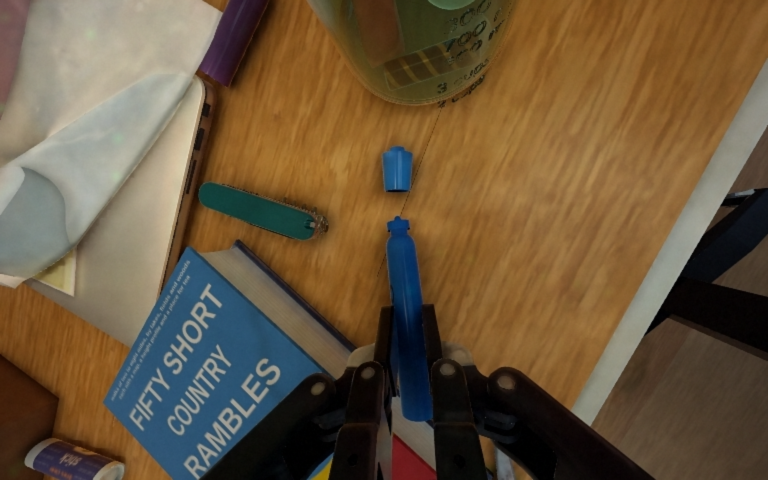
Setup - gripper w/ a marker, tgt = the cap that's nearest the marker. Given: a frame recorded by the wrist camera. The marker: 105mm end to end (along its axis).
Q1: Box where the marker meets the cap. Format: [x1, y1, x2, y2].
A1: [330, 150, 470, 290]
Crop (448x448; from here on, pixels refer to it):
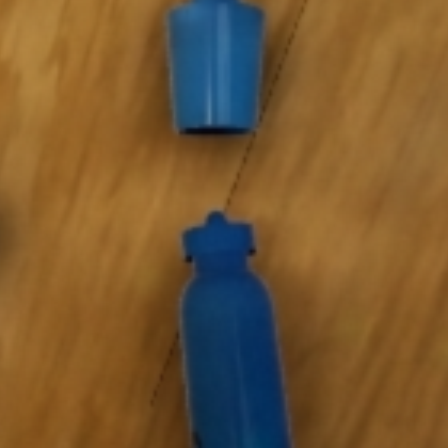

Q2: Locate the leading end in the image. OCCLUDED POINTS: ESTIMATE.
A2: (215, 210)

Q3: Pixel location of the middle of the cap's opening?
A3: (215, 131)

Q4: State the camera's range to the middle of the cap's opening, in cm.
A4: 15.5 cm

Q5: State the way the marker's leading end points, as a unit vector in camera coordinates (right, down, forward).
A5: [-0.11, -0.99, 0.11]

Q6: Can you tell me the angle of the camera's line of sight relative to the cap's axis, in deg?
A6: 84

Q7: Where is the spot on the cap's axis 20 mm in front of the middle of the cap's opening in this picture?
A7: (215, 238)

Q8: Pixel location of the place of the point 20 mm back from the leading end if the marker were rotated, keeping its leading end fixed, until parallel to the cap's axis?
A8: (214, 321)

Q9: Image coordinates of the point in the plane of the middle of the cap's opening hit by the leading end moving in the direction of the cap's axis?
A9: (215, 126)

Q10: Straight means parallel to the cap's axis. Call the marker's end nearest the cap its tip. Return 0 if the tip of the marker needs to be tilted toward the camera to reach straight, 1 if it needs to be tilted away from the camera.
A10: 0

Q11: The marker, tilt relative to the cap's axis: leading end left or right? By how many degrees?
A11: 6 degrees left

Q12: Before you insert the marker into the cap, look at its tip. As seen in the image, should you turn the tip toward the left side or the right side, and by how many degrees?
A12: The right side, 6 degrees

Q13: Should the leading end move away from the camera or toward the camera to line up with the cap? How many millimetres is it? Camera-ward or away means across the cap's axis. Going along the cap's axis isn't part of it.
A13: Unclear from this view: somewhere between 11.0 mm toward and 12.0 mm away. A closer look or another angle would help.
